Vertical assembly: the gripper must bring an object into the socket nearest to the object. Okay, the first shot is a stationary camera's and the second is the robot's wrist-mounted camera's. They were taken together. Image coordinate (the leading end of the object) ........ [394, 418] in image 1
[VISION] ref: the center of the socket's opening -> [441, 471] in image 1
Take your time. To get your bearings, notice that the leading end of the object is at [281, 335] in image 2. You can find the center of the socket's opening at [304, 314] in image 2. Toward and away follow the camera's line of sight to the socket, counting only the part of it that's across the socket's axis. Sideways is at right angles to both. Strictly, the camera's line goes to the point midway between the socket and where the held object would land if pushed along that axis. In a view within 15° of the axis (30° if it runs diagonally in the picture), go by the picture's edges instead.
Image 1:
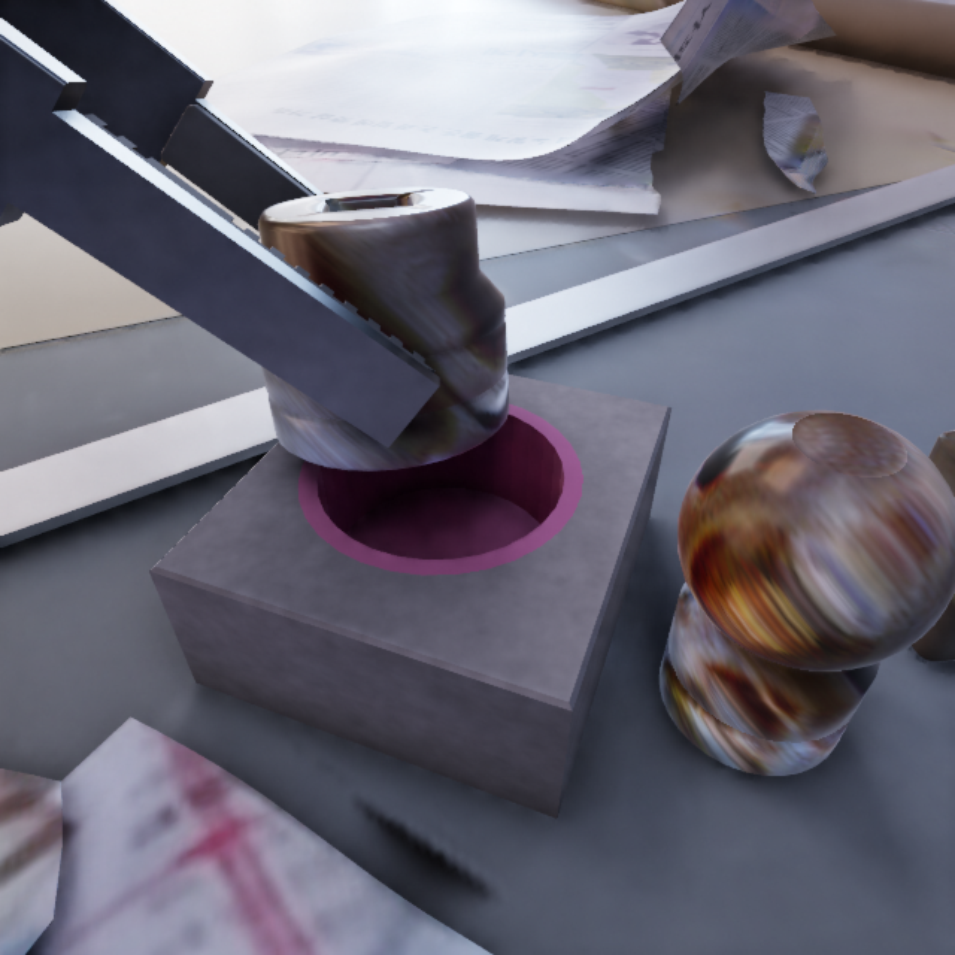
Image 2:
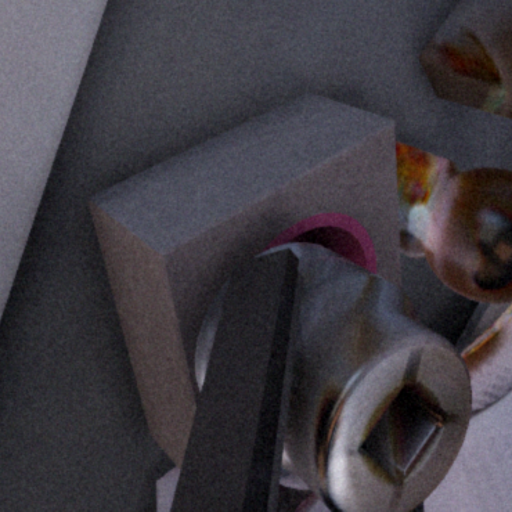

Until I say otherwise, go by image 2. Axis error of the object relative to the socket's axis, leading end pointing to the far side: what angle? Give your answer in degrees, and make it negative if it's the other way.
11
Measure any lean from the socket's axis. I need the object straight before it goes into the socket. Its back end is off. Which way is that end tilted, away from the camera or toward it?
Toward the camera.
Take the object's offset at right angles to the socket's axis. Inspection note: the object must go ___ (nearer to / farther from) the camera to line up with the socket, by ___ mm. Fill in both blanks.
Farther from, 10.6 mm
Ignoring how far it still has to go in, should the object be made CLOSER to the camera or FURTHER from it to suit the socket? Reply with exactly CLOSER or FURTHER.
FURTHER
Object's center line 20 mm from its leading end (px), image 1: [381, 312]
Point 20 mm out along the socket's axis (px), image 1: [437, 376]
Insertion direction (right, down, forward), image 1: [0.00, 0.77, 0.64]
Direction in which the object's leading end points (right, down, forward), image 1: [0.06, 0.87, 0.49]
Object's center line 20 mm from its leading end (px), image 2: [338, 381]
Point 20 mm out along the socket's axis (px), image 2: [368, 359]
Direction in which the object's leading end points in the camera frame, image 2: [-0.48, -0.16, 0.86]
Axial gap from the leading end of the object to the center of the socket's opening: 5.5 mm
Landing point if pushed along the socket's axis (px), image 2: [264, 323]
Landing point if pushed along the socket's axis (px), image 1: [396, 441]
